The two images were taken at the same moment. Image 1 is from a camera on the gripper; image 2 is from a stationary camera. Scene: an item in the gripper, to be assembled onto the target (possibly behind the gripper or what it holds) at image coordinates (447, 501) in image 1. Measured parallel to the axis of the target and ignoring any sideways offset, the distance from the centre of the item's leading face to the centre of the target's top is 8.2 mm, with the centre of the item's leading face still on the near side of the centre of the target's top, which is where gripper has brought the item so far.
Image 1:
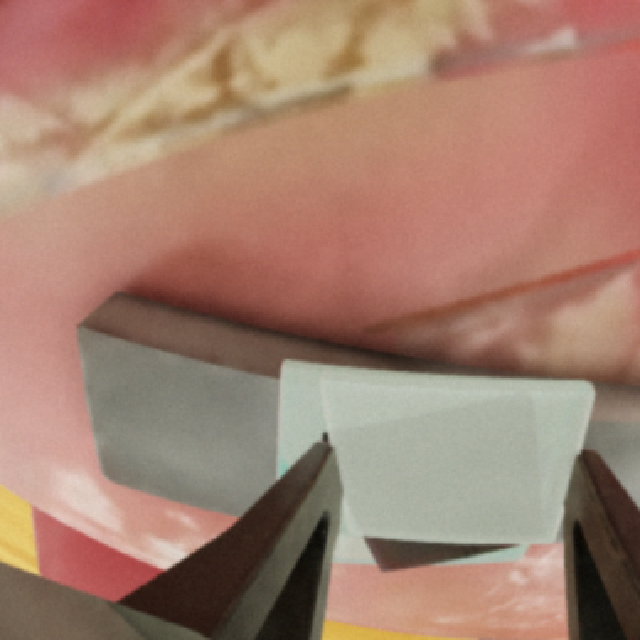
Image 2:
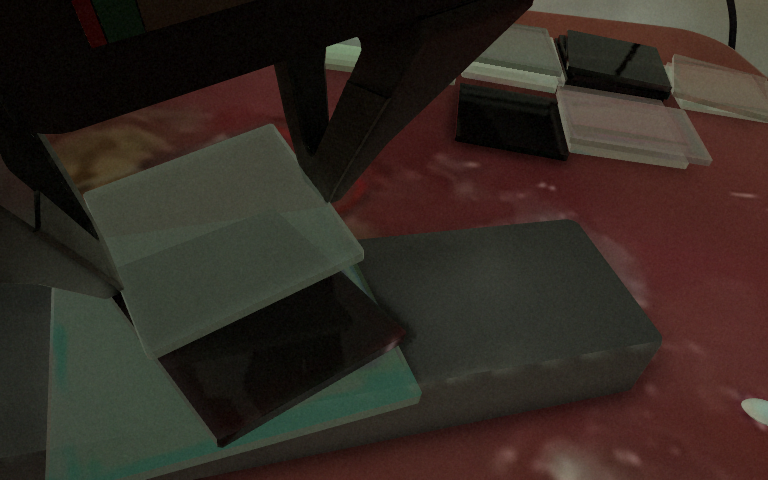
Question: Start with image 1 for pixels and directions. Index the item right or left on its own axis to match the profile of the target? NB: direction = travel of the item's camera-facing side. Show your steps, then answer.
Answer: Across its leading end, its midline runs from (337, 460) to (571, 471)
Matched to the target, that would run from (341, 473) to (572, 457)
So it's rolled about 10° right
So: Left
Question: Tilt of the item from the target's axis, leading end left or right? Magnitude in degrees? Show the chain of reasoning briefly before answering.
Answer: Leading end at (454, 470)
10 mm back along its center line: (452, 505)
If it were straight, that would be at (462, 501)
The difference has a component of 11.1 px left
At about 4.92 px/mm, that's 11.1 / 4.92 = 2.3 mm
Its rear end leans asin(2.3 / 10) = 13° that way, so its leading end points right
So: Right, 13°
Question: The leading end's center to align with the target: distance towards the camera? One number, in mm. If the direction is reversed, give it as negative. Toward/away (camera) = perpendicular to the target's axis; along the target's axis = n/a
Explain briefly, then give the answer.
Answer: Image 1: leading end at (454, 470), target at (447, 501)
Image 2: leading end at (221, 229), target at (252, 304)
Let g be the gap along the axis, d the offset away from image 1's camera, and s the offset to the right in image 1
s ≈ 3.3 mm
In image 1 it looks -6.7 mm out along the axis: 0.74 g + 0.67 d - 0.01 s = -6.7
In image 2 it looks 18.6 mm out along the axis: 0.67 g - 0.62 d + 0.4 s = 18.6
Solving: g = 8.2 mm, d = -19.0 mm
So: -19.0
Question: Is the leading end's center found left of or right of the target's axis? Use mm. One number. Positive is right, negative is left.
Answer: 3.3
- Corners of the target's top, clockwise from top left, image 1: (319, 440), (534, 394), (545, 538), (380, 576)
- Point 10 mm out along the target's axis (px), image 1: (454, 530)
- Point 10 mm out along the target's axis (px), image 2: (251, 274)
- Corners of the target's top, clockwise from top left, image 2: (95, 275), (273, 206), (408, 332), (220, 450)
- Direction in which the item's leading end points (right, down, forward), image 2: [-0.01, 0.61, 0.79]
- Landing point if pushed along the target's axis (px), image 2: (222, 253)
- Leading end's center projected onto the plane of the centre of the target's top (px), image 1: (447, 447)
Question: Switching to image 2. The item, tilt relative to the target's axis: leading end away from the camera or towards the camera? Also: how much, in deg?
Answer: Away, 10°
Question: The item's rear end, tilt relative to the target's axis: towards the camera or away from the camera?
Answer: Towards
